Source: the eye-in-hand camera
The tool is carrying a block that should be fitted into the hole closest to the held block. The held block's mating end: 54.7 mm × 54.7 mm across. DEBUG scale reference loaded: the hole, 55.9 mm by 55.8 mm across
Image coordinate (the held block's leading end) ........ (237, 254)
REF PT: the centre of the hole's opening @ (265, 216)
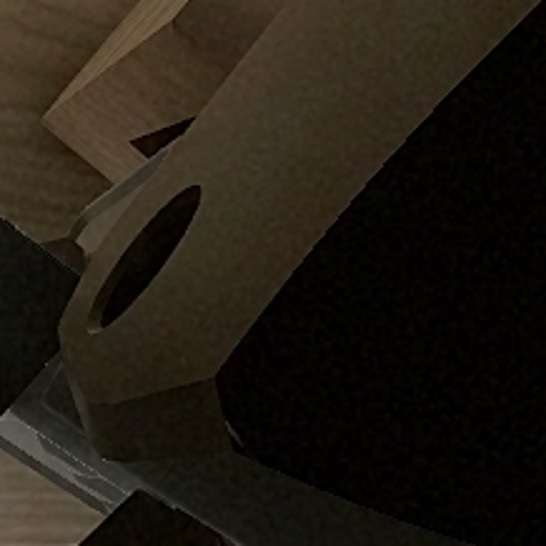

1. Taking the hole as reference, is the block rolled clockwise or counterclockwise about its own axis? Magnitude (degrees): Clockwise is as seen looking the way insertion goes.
Counterclockwise, 2 degrees
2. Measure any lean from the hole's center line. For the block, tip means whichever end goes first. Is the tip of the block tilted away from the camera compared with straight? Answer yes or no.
yes
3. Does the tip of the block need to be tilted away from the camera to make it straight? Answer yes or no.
no
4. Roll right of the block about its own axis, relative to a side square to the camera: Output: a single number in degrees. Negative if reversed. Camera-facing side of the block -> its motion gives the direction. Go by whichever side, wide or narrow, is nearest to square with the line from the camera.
18
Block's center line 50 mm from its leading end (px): (110, 470)
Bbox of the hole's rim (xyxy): [127, 110, 432, 308]
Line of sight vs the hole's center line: 75 degrees
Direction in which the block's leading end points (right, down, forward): [0.47, -0.77, 0.44]
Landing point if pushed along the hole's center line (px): (265, 215)
